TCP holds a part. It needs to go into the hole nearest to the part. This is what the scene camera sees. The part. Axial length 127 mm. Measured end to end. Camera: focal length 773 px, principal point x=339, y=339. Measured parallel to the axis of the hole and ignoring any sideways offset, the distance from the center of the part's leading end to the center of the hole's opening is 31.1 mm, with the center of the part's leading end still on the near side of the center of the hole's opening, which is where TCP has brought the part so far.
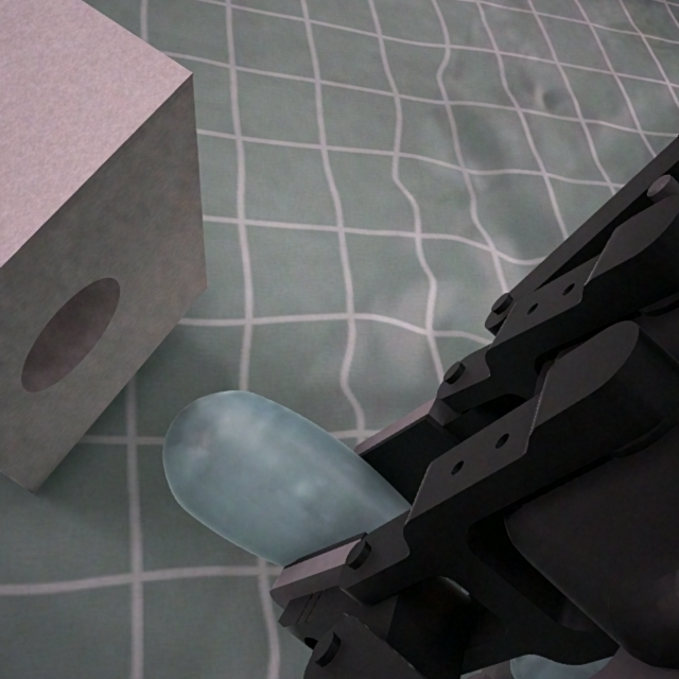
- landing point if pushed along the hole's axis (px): x=65, y=346
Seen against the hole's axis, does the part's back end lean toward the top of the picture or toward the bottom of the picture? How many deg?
5 degrees up
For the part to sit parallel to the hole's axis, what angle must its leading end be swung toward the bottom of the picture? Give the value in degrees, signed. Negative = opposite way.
-5
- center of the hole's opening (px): x=73, y=334
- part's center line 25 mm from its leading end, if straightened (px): x=263, y=486
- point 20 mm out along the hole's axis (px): x=142, y=383
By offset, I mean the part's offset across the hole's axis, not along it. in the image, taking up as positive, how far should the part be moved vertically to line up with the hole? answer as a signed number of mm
+3 mm
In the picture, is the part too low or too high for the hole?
It's too low in the picture.
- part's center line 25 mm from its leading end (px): x=268, y=478
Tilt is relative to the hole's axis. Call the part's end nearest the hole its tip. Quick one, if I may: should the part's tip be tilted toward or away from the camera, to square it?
Toward
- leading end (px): x=174, y=422
